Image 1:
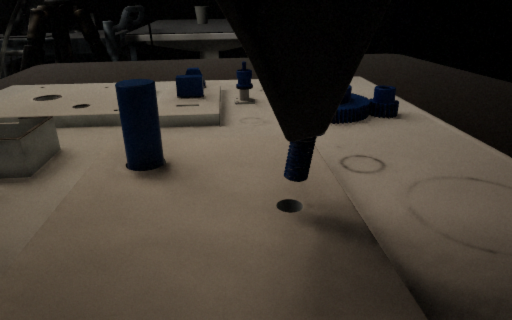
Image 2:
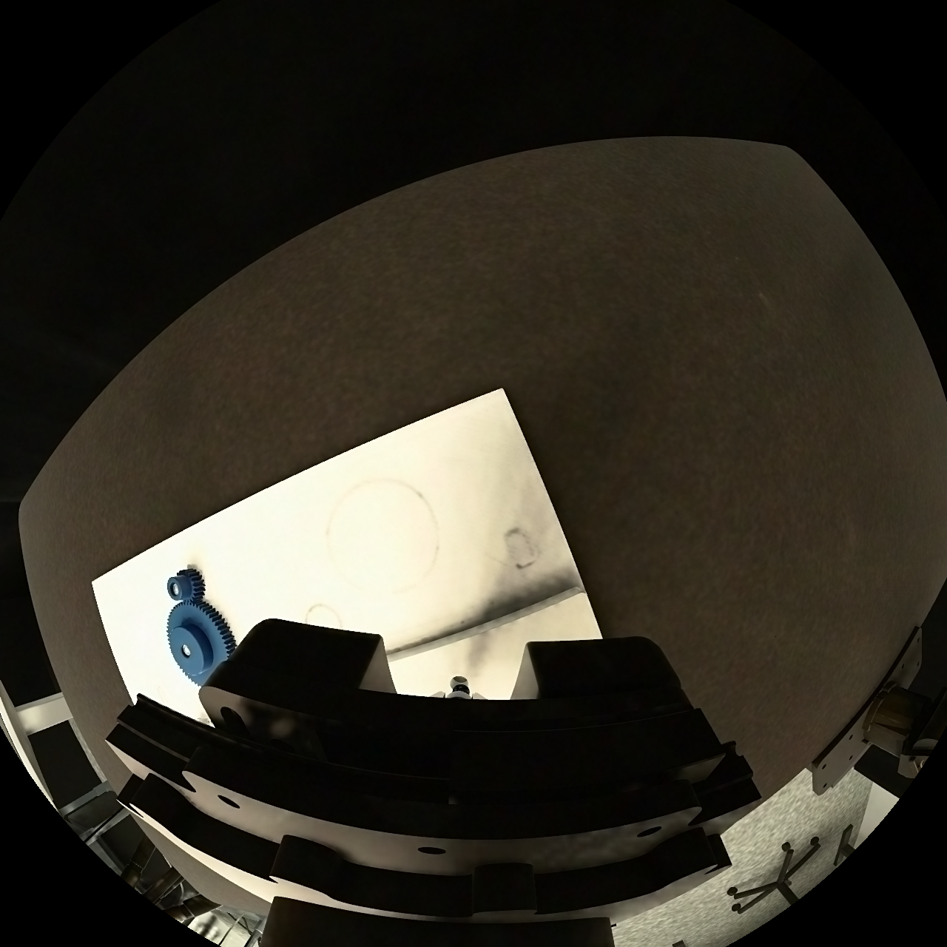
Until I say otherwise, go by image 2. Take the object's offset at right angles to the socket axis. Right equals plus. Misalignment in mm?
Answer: 1.5 mm

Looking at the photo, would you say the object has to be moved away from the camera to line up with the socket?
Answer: Yes

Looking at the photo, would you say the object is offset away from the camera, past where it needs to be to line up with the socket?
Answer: No

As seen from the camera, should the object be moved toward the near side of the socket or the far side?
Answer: far

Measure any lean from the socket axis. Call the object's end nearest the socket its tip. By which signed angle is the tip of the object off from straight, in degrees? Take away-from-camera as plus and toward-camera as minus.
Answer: +9°

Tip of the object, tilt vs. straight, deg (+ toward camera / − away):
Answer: -9°

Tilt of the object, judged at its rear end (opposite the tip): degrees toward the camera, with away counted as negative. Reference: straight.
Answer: 9°
